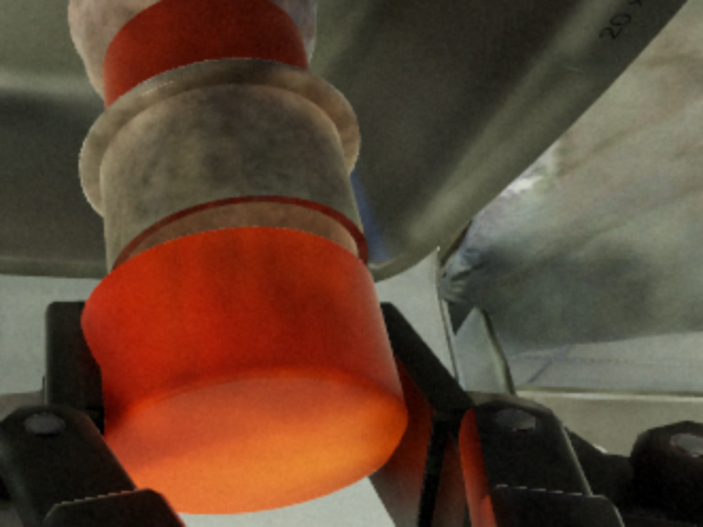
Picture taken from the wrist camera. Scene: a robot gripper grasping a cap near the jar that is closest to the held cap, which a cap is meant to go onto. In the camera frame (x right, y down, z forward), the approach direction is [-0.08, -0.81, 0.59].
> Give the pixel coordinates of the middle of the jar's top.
(238, 277)

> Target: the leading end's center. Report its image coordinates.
(226, 314)

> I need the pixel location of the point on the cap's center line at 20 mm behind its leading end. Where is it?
(246, 437)

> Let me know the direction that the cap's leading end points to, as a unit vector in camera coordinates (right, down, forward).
[-0.07, -0.80, 0.59]

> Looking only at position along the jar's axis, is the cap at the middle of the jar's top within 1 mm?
no

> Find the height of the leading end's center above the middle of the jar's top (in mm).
4.6 mm

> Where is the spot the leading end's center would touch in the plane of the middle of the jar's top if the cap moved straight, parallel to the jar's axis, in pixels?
(222, 289)

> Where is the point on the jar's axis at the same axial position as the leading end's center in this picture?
(243, 303)

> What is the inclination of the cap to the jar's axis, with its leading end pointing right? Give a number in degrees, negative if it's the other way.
1

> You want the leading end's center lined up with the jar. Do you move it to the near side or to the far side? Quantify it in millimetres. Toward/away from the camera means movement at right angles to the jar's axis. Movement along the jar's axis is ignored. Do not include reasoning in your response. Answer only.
near side, 2.3 mm

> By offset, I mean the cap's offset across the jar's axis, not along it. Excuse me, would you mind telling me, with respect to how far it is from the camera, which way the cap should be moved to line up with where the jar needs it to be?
Nearer the camera

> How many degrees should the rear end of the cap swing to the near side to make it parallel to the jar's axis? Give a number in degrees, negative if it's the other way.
0
